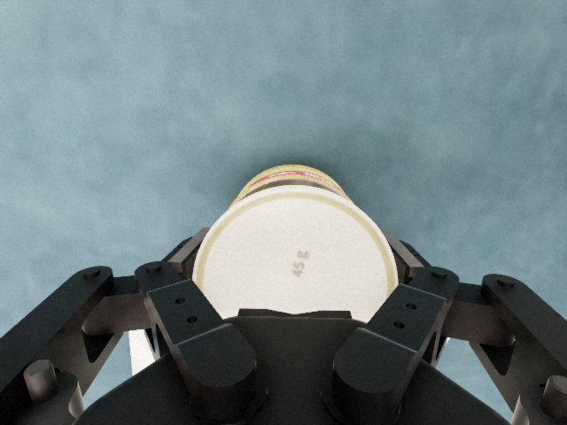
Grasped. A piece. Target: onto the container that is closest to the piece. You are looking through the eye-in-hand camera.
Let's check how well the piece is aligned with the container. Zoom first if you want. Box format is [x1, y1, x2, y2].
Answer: [90, 80, 380, 370]
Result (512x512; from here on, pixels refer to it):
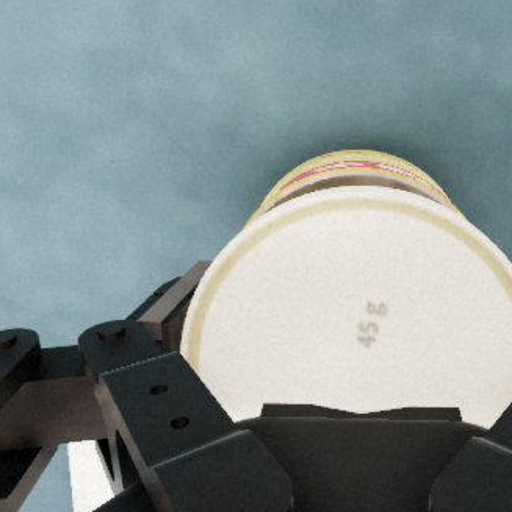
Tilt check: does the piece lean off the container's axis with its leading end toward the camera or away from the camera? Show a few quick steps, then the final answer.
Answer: If it were straight, the piece would be seen about 29° from end-on
It's seen about 22° from end-on
Its back end leans 29 - 22 = 7° toward the camera, so its leading end points away from the camera
=> away
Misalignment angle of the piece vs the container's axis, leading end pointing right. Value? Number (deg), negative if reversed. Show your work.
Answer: Leading end at (360, 354)
10 mm back along its center line: (360, 373)
If it were straight, that would be at (360, 378)
The difference has a component of 0.4 px left
At about 4.88 px/mm, that's 0.4 / 4.88 = 0.1 mm
Its back end leans asin(0.1 / 10) = 1° that way, so its leading end points right
=> 1
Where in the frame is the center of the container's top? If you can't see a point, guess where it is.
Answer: (357, 300)
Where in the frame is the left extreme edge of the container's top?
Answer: (222, 303)
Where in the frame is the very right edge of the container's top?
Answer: (493, 297)
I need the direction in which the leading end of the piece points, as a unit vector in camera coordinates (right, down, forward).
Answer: [0.03, -0.17, 0.98]
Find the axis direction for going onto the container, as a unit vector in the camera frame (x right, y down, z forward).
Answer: [0.02, -0.29, 0.96]
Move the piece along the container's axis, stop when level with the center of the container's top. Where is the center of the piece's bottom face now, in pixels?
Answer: (358, 303)
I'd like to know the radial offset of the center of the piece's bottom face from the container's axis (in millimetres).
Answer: 1.0 mm
